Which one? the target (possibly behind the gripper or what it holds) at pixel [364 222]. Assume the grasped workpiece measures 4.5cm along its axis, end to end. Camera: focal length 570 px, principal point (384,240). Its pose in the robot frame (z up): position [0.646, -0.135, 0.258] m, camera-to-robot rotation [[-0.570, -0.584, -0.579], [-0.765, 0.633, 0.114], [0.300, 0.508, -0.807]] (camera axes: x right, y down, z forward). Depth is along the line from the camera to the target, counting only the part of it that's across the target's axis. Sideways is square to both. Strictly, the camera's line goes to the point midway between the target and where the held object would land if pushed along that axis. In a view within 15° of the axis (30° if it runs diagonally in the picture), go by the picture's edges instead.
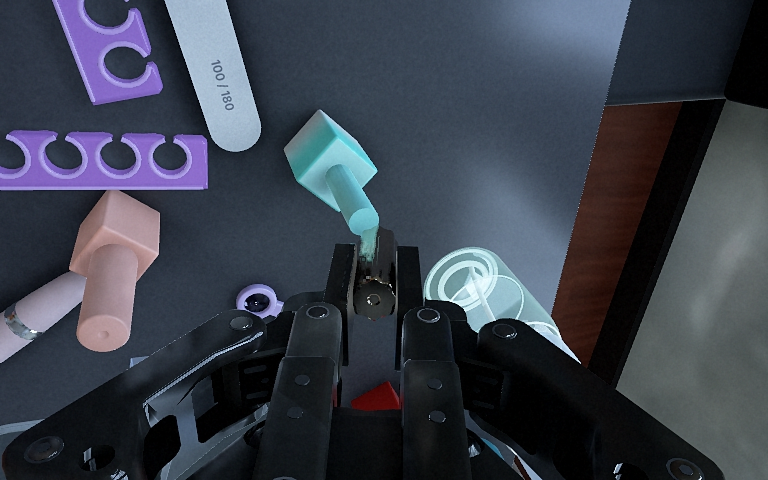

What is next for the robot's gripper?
Swing the grasped workpiece's tail end 11.8° right and 17.9° away from the camera, pivoting on its leading end. Shift the grasped workpiece 6.4 mm towards the camera. Then slide it straight on.

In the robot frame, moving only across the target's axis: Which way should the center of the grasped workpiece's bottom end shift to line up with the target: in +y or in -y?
-y

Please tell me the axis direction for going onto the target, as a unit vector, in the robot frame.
[0.00, 0.00, -1.00]

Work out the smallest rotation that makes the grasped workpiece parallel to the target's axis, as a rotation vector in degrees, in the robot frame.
[8, -20, 0]

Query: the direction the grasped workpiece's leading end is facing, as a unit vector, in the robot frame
[-0.34, -0.13, -0.93]
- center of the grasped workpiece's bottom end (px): (377,244)
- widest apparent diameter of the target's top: 31 px
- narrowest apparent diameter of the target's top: 26 px
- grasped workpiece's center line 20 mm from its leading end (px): (376,266)
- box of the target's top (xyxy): [348, 208, 379, 235]
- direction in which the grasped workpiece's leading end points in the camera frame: [0.02, -0.36, 0.93]
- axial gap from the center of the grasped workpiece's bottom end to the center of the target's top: 8.2 mm
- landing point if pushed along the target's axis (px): (371,233)
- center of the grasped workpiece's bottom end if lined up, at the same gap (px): (370,233)
